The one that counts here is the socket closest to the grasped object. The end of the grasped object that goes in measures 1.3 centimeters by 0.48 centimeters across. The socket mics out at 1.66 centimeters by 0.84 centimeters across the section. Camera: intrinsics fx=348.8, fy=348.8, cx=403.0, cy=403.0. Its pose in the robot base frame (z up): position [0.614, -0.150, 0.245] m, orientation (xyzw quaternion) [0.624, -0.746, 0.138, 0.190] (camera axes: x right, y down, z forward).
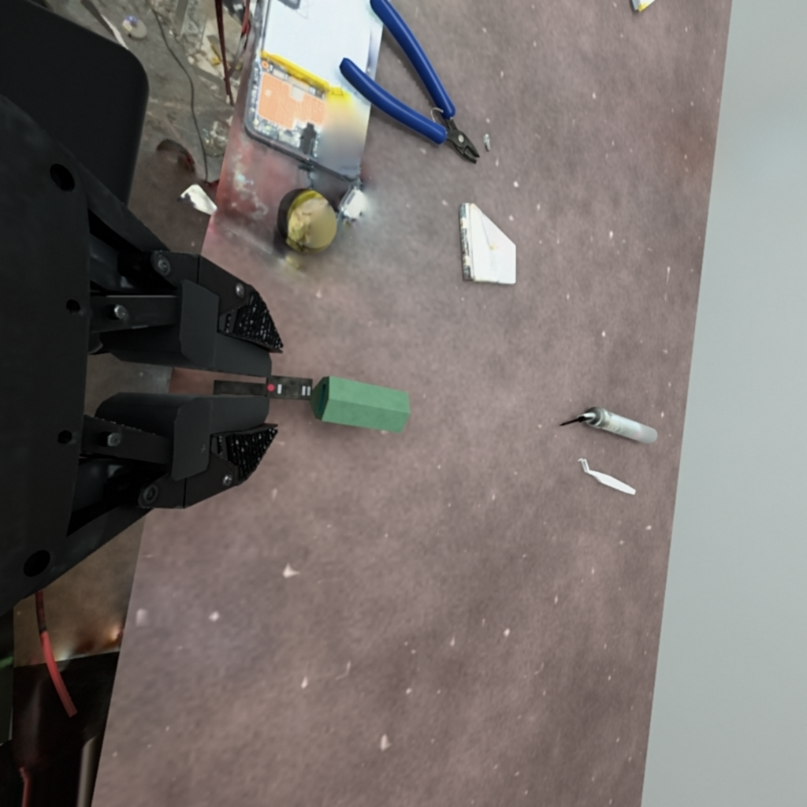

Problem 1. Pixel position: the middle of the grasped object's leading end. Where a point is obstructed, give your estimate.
(311, 389)
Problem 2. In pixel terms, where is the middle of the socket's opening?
(322, 397)
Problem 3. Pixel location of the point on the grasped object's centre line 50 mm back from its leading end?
(218, 382)
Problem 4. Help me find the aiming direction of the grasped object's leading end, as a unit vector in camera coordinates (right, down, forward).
[0.82, 0.05, 0.58]
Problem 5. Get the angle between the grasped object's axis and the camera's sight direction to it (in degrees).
70°
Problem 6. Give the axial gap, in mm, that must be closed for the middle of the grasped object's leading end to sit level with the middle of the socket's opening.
4.7 mm
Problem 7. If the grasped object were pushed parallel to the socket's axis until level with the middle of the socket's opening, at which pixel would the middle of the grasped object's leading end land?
(318, 390)
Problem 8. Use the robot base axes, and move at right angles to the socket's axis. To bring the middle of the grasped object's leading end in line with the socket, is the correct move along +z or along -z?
+z
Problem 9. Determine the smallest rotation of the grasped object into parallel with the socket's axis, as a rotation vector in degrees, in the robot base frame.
[-8, 3, -7]
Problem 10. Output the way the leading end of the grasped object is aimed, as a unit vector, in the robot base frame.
[-0.23, -0.96, -0.14]
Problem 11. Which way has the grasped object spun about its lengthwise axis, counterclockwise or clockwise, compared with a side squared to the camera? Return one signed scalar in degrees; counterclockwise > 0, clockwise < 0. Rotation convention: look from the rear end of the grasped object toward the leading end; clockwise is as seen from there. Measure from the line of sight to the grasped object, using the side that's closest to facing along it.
-2
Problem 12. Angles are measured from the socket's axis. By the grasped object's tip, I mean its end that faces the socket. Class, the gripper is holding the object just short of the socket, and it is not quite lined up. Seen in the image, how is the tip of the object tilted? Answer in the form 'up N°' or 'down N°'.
up 7°
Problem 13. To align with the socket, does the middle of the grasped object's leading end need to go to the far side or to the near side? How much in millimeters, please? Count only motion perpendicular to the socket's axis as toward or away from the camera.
Unclear from this view: probably between 15.0 mm to the near side and 4.0 mm to the near side. I'd look again from closer, or from another side.
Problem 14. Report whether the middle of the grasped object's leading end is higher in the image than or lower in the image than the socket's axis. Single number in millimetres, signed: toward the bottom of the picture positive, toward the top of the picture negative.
-3.7
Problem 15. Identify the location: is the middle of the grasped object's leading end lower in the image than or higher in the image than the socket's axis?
Higher
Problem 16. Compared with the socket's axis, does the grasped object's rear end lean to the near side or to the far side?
Near side
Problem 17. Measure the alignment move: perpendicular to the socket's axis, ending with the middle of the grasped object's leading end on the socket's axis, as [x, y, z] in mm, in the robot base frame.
[-3.8, 1.4, 11.2]
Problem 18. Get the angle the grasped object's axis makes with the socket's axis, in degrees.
11°
